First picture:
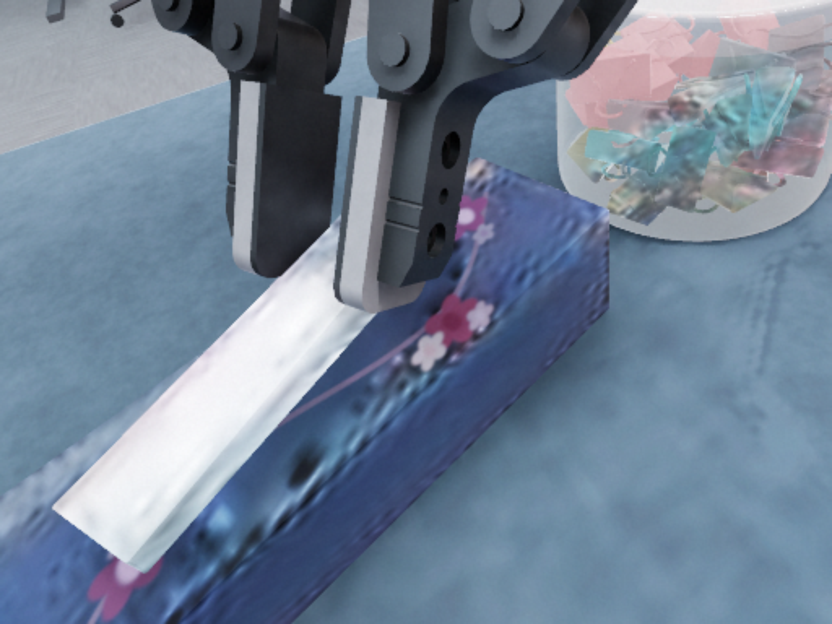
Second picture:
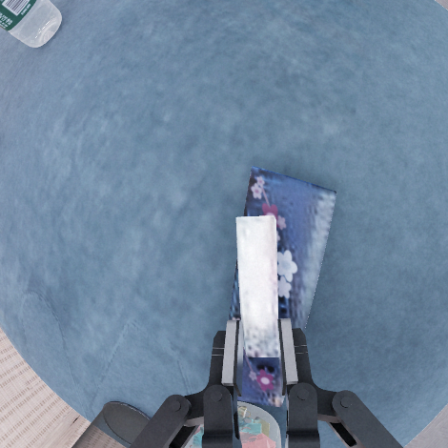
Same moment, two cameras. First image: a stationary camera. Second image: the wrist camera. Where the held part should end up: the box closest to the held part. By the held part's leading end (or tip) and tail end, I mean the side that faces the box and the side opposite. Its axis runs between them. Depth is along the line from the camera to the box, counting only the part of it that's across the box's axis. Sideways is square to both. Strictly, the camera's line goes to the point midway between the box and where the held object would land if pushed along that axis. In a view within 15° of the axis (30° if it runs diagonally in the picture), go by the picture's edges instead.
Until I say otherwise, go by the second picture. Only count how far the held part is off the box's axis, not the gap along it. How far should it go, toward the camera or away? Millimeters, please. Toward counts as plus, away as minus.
-15.6 mm

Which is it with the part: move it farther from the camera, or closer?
Move it farther from the camera, 15.6 mm.

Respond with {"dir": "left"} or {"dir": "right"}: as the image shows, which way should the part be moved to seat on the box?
{"dir": "right"}

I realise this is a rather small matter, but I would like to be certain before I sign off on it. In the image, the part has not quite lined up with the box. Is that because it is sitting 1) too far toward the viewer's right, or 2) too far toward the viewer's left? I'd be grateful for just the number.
2

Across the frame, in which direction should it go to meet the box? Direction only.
right
